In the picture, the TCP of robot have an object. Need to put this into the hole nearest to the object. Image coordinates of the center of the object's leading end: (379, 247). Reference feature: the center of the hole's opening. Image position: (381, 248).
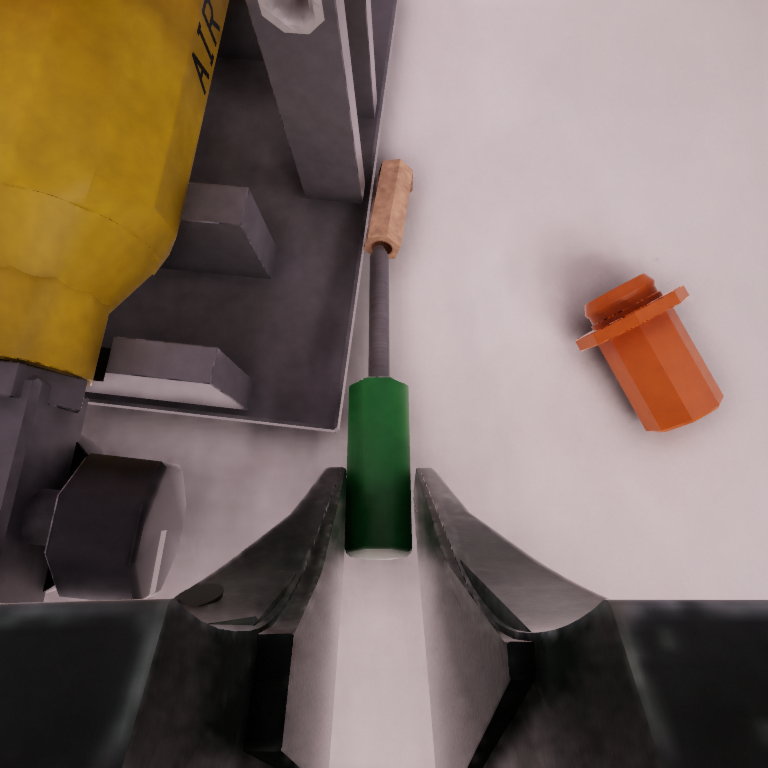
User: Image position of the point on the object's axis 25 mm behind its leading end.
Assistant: (379, 313)
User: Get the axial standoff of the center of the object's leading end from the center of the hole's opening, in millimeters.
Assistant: 1.3
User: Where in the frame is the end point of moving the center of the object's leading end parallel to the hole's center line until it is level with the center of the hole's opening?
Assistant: (380, 243)
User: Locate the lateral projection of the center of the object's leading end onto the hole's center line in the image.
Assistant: (381, 251)
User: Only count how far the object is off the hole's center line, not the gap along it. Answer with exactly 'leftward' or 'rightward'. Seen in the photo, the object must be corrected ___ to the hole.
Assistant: rightward
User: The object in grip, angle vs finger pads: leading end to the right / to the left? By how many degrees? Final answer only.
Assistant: 1° right
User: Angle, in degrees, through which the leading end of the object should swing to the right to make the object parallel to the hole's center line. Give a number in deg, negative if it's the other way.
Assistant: 8
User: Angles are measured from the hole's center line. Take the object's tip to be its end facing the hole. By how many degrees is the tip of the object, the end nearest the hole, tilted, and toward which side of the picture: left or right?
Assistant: 8° to the left
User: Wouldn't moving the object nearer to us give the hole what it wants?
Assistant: No
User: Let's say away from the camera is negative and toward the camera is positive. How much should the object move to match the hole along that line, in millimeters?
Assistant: -1.9 mm
